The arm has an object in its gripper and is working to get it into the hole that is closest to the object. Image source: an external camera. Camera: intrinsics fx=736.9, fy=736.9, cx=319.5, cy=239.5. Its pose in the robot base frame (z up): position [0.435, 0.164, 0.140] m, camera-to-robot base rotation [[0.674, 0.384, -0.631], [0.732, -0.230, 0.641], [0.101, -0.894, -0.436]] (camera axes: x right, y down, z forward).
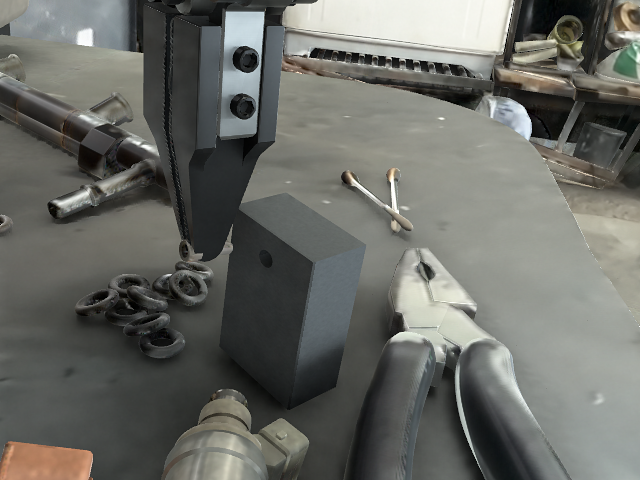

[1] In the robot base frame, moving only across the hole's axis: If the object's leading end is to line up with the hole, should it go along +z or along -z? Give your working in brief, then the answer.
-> Move toward the bottom of the picture ≈ 5.8 mm, along [0.56, 0.00, -0.83]
Move to the far side ≈ 7.1 mm, along [-0.83, 0.00, -0.56]
z: 5.8 × -0.83 + 7.1 × -0.56 = -8.8 mm
Final answer: -z
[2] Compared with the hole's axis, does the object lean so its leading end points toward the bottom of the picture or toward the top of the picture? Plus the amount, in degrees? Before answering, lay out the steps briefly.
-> Leading end at x=230, y=247
10 mm back along its center line: x=196, y=249
If it were straight, that would be at x=198, y=256
The difference has a component of 7.2 px toward the top of the picture
At about 3.98 px/mm, that's 7.2 / 3.98 = 1.8 mm
Its rear end leans asin(1.8 / 10) = 10° that way, so its leading end points toward the bottom of the picture
Final answer: 10° down
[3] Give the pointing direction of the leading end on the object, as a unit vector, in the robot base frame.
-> [0.10, 0.98, -0.15]
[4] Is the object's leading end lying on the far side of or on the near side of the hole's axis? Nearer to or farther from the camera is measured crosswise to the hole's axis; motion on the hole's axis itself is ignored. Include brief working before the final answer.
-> Leading end at x=230, y=247, hole at x=265, y=258
Gap along the axis ≈ 14.8 mm
Pushed straight in, it lands at x=274, y=234
Its miss has a component of 15.1 px to the near side
Scale that way ≈ 2.13 px/mm
Offset = 15.1 / 2.13 = 7.1 mm
Final answer: Near side
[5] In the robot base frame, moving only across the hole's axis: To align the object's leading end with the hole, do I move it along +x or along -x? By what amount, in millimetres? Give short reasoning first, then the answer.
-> Move toward the bottom of the picture ≈ 5.8 mm, along [0.56, 0.00, -0.83]
Move to the far side ≈ 7.1 mm, along [-0.83, 0.00, -0.56]
x: 5.8 × 0.56 + 7.1 × -0.83 = -2.6 mm
Final answer: 2.6 mm -x
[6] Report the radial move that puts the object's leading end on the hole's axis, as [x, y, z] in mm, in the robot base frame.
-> [-2.7, 0.0, -8.7]
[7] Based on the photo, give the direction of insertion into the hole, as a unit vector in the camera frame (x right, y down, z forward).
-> [0.73, -0.23, 0.64]
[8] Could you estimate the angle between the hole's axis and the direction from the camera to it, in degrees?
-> 55
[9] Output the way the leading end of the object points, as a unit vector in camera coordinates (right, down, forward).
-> [0.77, -0.05, 0.63]
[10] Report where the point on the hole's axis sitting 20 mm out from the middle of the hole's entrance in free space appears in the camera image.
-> x=206, y=277
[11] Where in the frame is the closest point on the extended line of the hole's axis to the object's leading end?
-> x=222, y=272
